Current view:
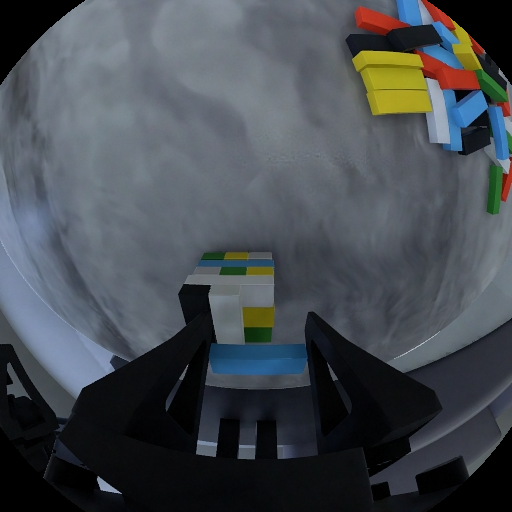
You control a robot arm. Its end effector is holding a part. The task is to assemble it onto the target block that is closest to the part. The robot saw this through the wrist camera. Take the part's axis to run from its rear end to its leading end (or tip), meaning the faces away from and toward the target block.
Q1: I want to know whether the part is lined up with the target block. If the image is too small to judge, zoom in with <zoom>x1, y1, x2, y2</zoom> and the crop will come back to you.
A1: <zoom>190, 260, 320, 390</zoom>
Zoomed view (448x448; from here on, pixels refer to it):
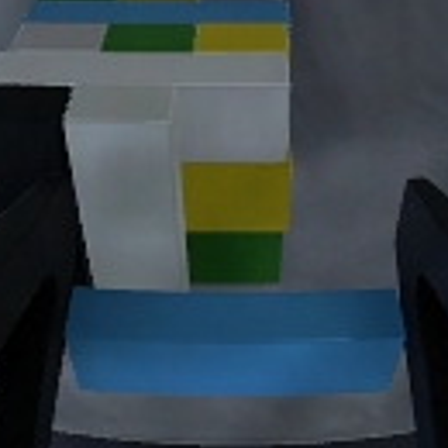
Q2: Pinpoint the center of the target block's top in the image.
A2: (236, 201)
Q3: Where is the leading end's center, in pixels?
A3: (234, 321)
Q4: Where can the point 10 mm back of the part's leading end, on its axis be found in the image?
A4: (234, 370)
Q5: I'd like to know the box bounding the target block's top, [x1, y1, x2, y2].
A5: [178, 165, 293, 234]
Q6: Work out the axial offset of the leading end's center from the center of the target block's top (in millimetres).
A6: 21 mm
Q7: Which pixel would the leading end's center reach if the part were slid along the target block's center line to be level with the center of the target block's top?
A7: (235, 233)
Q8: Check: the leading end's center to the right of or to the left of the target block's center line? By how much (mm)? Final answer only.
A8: 0 mm
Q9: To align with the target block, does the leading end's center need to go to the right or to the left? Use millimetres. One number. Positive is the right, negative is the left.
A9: 0
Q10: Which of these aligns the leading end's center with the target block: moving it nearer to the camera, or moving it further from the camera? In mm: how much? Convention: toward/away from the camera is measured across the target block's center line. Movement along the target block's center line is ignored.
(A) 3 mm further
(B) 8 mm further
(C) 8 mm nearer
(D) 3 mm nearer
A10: C
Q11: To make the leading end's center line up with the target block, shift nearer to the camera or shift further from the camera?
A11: nearer
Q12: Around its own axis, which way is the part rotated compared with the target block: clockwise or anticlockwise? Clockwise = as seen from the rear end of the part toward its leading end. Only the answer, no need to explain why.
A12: clockwise
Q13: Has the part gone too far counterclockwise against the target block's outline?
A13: No
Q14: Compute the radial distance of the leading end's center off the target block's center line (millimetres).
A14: 8 mm
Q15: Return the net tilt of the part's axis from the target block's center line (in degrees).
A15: 1 degree
